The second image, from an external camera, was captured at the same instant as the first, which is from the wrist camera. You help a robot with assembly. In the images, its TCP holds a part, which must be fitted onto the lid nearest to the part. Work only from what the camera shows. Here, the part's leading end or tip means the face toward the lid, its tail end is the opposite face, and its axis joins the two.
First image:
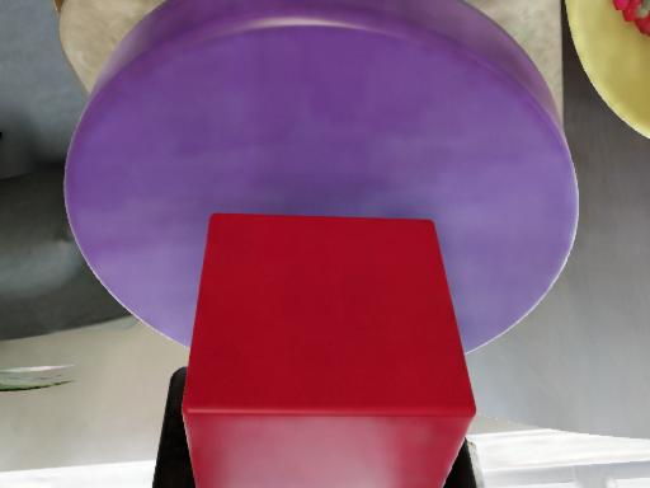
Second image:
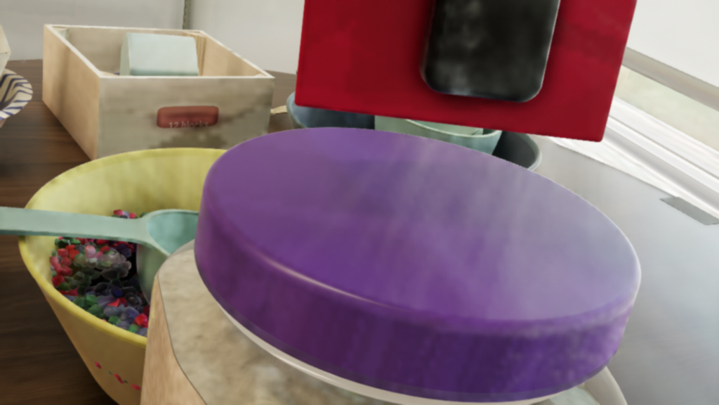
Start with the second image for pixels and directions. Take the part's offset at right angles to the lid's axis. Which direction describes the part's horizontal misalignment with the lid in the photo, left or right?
Left

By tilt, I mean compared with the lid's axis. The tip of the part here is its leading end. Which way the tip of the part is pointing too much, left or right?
It points too much to the right.

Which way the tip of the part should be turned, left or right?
It should be turned to the left.

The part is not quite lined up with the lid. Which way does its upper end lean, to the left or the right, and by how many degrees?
To the left, 4°

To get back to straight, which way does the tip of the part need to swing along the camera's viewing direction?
Away from the camera

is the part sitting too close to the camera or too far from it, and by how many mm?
too close to the camera, 0.8 mm

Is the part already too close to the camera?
Yes
